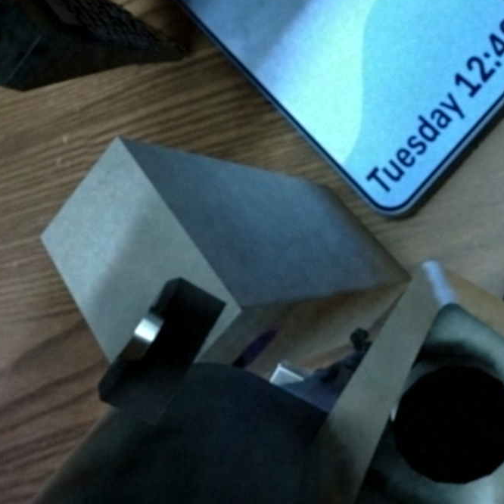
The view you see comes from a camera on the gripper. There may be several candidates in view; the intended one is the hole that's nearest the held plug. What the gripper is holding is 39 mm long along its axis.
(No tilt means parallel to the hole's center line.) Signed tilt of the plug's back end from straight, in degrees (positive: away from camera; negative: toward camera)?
+23°
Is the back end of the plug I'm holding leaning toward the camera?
No.
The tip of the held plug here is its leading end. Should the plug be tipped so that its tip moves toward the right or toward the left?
Its tip should move toward the right.
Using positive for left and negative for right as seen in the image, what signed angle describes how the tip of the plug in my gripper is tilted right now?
26°
